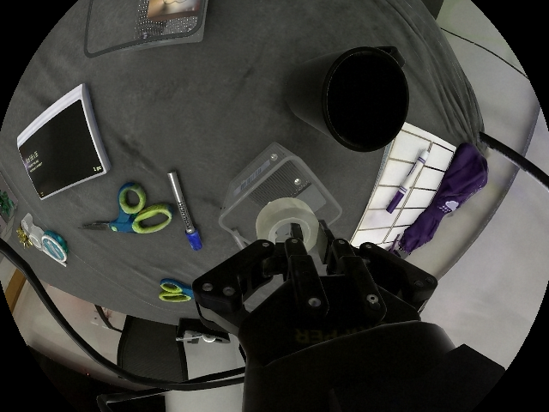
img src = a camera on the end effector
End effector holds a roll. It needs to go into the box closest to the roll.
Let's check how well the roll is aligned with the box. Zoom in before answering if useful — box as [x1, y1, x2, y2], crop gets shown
[160, 60, 410, 310]
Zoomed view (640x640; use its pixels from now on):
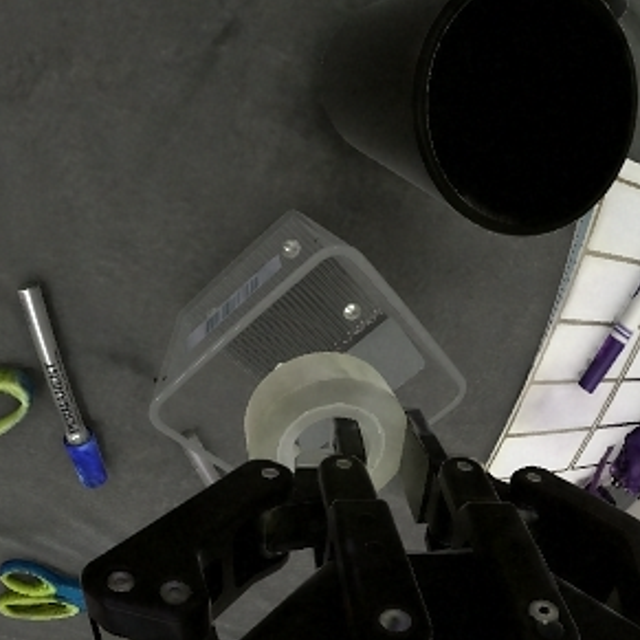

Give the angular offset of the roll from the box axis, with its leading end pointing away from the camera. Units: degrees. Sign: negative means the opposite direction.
10.1

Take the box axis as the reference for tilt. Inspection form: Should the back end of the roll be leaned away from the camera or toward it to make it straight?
The back end should be leaned 10.1° away from the camera.

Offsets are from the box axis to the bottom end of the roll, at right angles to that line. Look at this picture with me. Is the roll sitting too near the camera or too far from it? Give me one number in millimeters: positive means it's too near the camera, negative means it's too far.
+11 mm

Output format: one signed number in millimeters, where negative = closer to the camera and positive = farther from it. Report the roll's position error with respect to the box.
-11
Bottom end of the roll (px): [323, 419]
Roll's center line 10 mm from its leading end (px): [329, 435]
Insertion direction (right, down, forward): [-0.19, -0.59, 0.79]
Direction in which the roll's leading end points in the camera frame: [-0.14, -0.45, 0.88]
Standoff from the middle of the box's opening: 20 mm
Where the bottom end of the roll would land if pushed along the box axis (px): [311, 385]
